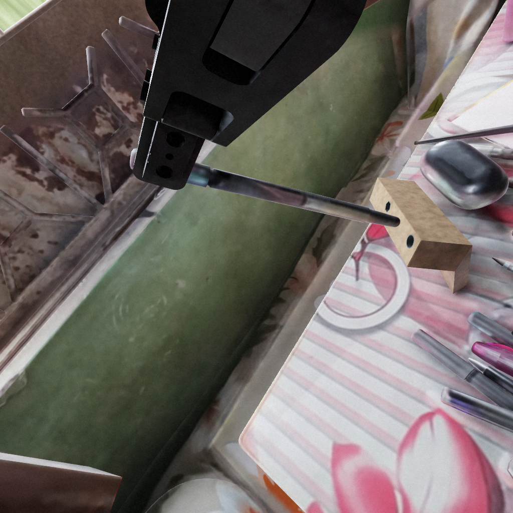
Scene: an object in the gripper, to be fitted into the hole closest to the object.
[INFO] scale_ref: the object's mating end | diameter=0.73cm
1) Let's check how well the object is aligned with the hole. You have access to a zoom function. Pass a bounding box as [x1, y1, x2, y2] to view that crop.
[350, 160, 450, 260]
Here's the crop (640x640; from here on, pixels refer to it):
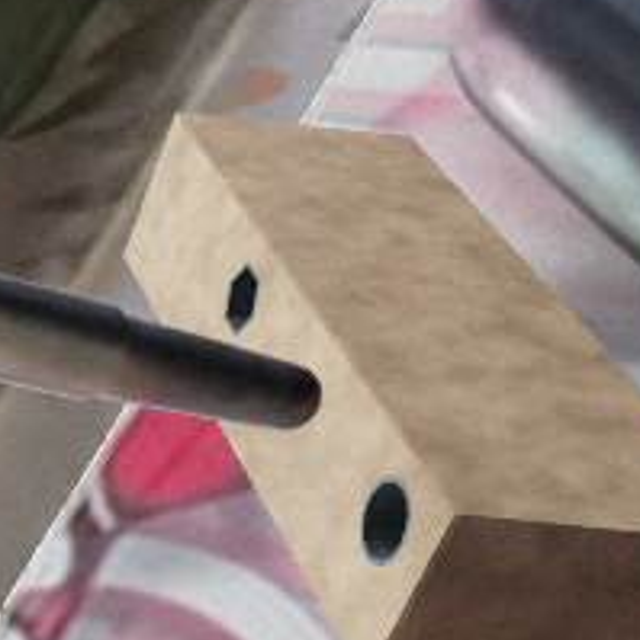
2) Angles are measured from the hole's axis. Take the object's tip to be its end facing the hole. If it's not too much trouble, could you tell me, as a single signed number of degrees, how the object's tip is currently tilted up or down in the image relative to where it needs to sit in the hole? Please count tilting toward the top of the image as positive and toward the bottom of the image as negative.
-5°
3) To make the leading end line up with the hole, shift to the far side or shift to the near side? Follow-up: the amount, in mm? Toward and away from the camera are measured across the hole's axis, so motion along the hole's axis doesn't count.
far side, 1.6 mm
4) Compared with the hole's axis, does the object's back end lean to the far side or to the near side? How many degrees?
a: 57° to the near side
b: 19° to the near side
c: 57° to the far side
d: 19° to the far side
b
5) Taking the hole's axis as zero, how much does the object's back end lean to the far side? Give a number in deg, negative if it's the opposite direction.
-19
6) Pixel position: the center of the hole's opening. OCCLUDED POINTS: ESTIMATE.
(384, 521)
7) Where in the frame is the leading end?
(301, 400)
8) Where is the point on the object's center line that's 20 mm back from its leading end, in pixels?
(141, 362)
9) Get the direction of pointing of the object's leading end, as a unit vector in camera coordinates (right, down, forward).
[0.92, 0.14, 0.36]
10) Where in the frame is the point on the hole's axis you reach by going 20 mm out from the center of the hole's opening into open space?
(187, 501)
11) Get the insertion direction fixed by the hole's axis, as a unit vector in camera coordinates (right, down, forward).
[0.99, 0.09, 0.04]
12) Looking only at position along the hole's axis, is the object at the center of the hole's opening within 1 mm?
no
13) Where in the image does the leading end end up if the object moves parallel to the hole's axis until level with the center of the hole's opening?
(412, 411)
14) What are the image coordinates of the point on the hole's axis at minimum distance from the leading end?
(275, 510)
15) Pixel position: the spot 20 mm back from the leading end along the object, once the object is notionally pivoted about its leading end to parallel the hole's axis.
(100, 380)
